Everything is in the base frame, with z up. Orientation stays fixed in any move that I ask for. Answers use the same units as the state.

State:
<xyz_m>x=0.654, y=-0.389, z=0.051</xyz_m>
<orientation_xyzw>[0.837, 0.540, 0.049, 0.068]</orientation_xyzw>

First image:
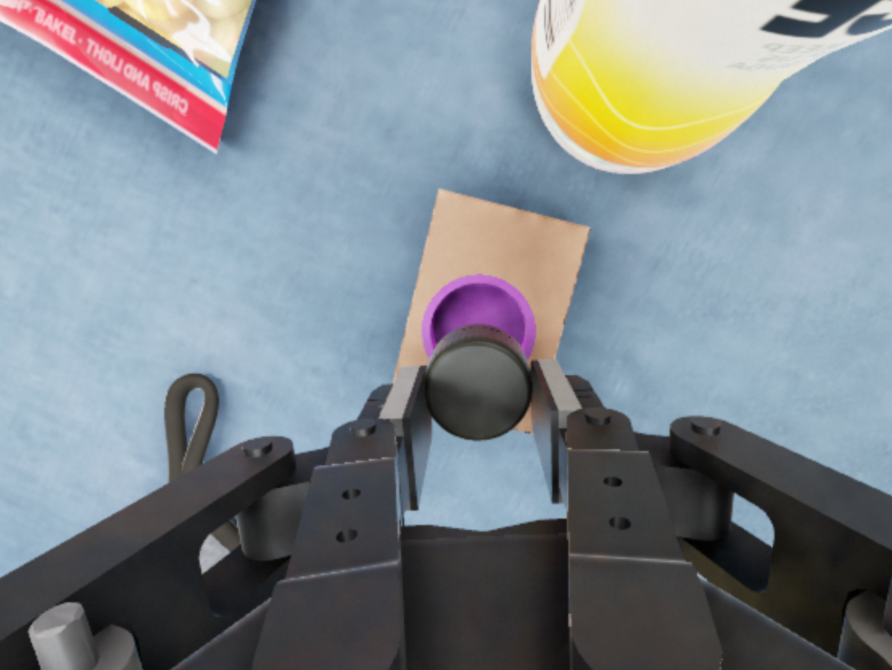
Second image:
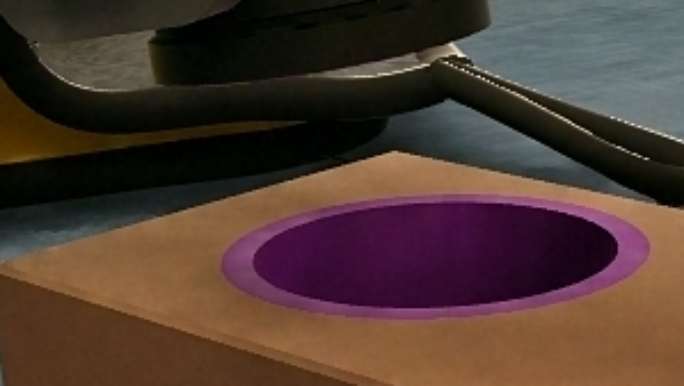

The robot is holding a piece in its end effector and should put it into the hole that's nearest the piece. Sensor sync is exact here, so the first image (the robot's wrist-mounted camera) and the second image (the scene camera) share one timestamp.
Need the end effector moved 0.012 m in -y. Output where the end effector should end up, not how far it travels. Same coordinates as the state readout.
x=0.654, y=-0.401, z=0.051
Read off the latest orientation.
[0.837, 0.540, 0.049, 0.068]
